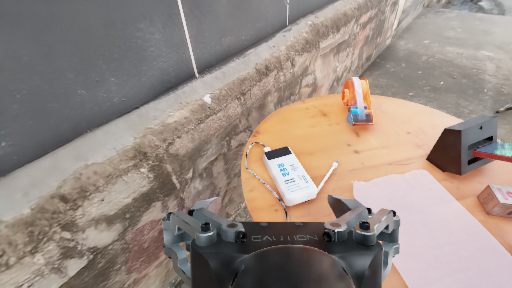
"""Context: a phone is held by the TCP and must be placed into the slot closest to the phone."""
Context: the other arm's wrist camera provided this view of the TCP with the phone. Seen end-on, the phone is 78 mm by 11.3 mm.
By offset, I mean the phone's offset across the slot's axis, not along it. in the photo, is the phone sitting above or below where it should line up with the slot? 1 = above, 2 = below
2
